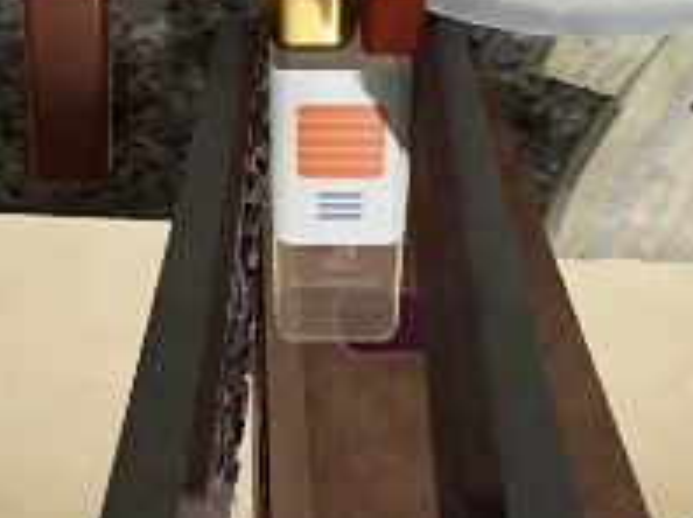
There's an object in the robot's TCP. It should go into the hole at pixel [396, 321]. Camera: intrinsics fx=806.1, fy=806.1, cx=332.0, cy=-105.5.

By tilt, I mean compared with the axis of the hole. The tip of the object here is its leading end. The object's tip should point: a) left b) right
a
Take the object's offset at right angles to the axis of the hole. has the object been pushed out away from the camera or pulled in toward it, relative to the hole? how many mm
pulled in toward the camera, 14 mm
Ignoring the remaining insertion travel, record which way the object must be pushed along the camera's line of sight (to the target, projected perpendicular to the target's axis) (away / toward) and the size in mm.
Away, 14 mm
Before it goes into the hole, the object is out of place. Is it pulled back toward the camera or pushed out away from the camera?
Pulled back
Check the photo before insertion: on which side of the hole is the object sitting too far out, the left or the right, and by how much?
The left, 10 mm
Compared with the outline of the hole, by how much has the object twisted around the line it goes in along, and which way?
Clockwise, 5.8°.
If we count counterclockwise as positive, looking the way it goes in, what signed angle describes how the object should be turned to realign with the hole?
5.8°
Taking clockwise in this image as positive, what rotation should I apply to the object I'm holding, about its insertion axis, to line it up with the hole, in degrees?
-5.8°
